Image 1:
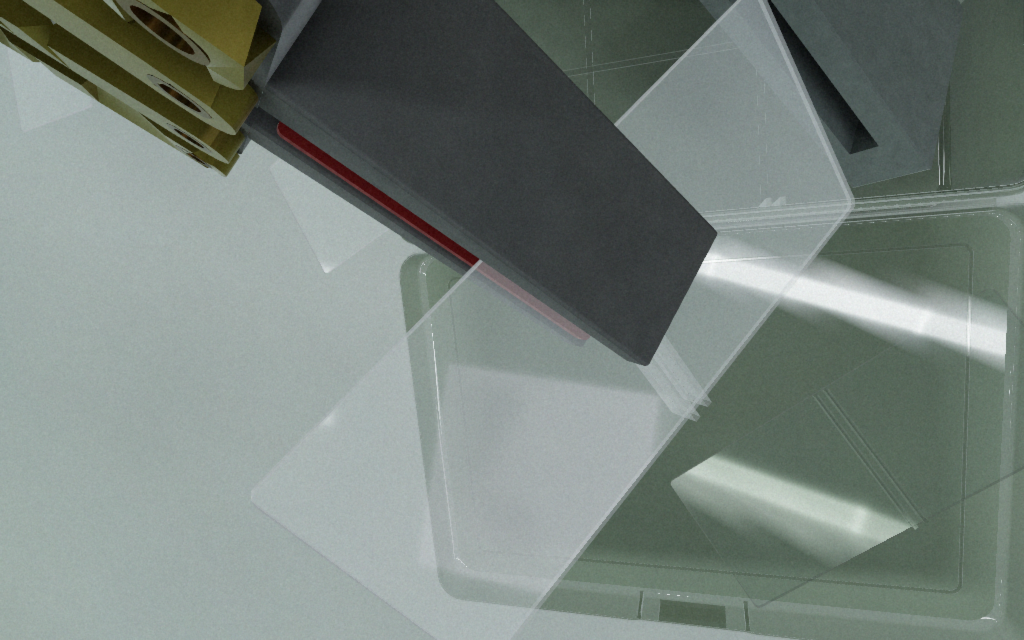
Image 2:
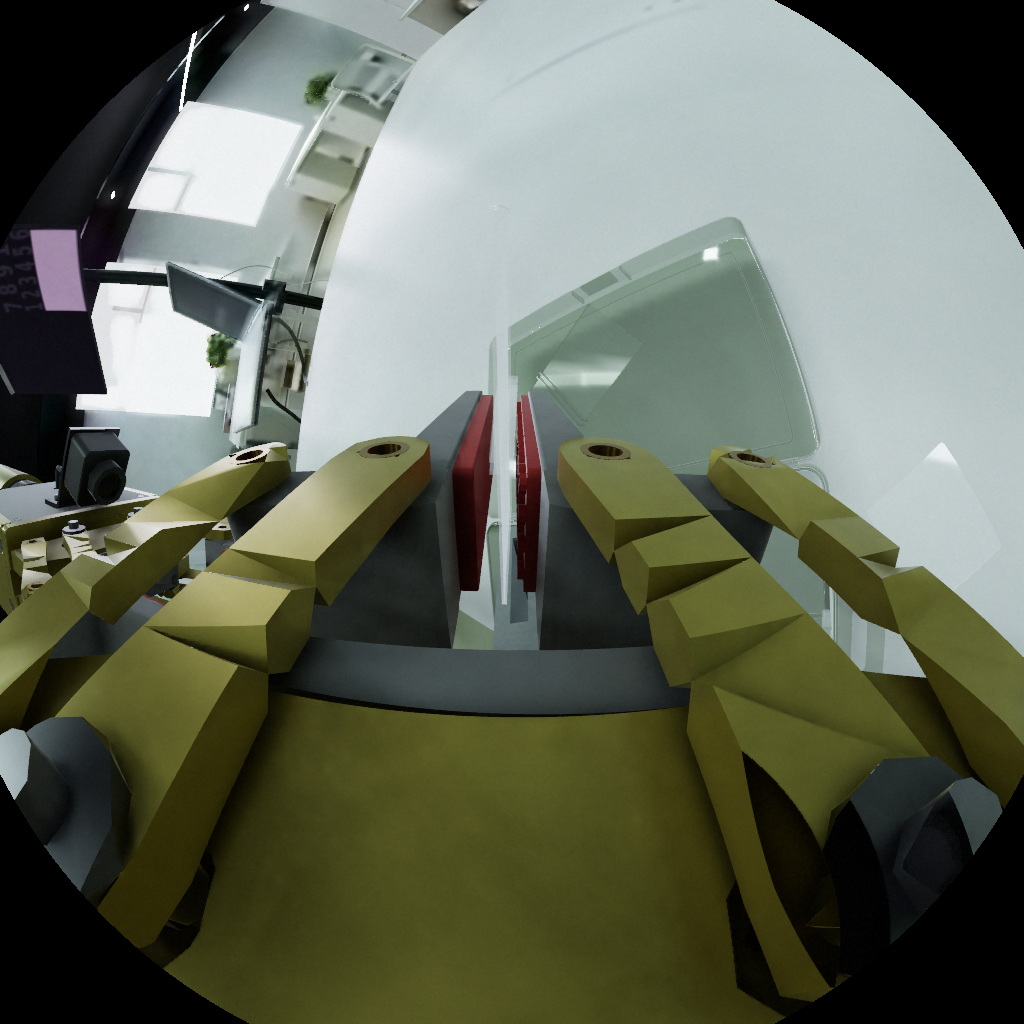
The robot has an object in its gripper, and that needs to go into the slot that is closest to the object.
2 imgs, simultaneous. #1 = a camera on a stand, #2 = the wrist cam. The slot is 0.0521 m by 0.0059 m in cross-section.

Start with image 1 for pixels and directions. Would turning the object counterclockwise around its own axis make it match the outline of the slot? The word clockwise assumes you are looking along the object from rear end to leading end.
Yes

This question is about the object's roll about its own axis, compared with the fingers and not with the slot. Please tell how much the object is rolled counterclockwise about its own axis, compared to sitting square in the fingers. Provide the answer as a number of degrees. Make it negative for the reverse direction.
-1

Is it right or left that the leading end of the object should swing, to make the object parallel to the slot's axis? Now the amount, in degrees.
Left, 18 degrees

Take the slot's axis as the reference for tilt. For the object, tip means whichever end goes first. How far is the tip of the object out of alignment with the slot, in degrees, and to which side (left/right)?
18 degrees, right
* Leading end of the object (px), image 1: (808, 104)
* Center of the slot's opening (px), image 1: (799, 65)
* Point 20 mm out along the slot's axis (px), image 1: (773, 146)
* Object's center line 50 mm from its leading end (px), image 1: (645, 291)
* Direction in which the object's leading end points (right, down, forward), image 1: [0.66, -0.71, 0.25]
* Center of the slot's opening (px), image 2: (519, 573)
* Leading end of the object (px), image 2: (507, 551)
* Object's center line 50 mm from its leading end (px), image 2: (505, 433)
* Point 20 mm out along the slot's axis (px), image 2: (507, 528)
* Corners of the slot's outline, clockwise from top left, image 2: (512, 538), (525, 535), (528, 621), (510, 623)
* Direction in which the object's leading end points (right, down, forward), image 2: [0.00, 0.73, 0.68]
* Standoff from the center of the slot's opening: 8.9 mm
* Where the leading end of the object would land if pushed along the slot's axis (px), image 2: (512, 570)
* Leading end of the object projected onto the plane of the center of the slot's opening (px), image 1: (819, 69)

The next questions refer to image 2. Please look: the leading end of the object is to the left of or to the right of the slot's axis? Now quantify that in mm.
Left, 2.2 mm
